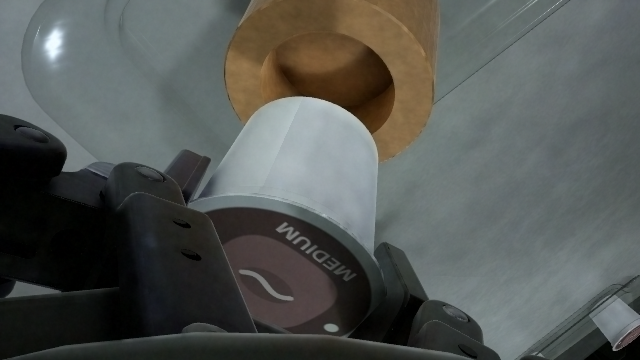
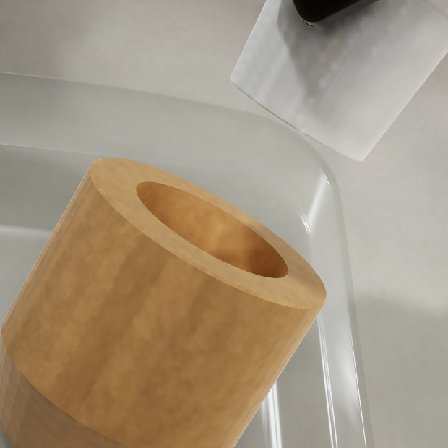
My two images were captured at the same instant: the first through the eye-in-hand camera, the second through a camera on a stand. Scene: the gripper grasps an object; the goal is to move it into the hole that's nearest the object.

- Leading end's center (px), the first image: (309, 153)
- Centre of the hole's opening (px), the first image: (326, 91)
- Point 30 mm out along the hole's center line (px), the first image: (308, 155)
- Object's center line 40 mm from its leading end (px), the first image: (271, 269)
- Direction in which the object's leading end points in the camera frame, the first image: [0.19, -0.66, 0.72]
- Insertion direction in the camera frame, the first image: [0.17, -0.67, 0.72]
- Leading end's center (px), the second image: (296, 119)
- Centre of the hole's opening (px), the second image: (213, 228)
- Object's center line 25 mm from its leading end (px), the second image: (354, 26)
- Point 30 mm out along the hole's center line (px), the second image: (278, 121)
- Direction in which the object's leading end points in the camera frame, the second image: [-0.53, 0.83, 0.16]
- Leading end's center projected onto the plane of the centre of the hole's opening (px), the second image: (225, 237)
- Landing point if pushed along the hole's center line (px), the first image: (329, 82)

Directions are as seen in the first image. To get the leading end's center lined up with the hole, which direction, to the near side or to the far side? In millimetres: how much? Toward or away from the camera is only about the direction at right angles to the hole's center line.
Far side, 3.6 mm

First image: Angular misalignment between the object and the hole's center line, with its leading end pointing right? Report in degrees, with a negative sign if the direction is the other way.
+1

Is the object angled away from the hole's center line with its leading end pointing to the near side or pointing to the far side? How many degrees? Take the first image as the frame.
0°

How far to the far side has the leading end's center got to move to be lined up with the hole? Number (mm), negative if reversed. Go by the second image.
+0.9

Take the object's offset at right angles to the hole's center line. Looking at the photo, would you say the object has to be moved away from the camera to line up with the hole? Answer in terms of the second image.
Yes
